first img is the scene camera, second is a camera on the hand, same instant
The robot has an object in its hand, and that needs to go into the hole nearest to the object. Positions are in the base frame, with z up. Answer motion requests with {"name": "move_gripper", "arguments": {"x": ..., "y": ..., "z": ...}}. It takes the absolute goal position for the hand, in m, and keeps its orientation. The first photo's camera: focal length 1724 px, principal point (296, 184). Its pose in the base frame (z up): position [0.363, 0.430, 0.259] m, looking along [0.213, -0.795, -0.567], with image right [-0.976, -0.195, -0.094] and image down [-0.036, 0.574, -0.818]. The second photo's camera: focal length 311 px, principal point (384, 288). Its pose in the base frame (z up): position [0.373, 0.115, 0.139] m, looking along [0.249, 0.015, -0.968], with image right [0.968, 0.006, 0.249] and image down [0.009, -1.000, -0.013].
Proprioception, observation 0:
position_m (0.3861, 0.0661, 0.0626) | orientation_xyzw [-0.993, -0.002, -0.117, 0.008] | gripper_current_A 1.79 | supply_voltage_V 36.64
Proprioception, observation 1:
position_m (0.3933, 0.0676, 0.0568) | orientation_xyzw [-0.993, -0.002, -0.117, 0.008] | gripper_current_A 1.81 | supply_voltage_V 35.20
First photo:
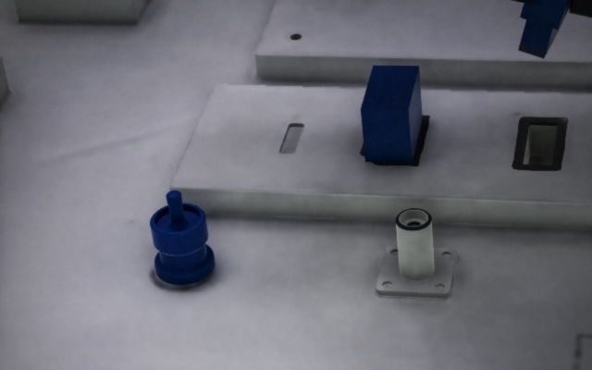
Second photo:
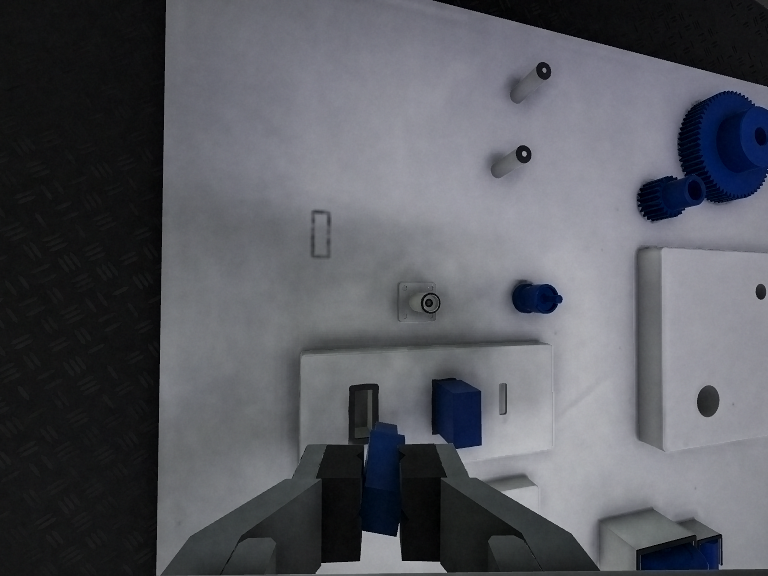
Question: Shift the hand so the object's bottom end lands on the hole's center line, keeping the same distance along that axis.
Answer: {"name": "move_gripper", "arguments": {"x": 0.3938, "y": 0.0675, "z": 0.0568}}
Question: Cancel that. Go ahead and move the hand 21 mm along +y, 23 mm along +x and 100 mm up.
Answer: {"name": "move_gripper", "arguments": {"x": 0.4163, "y": 0.0886, "z": 0.1568}}
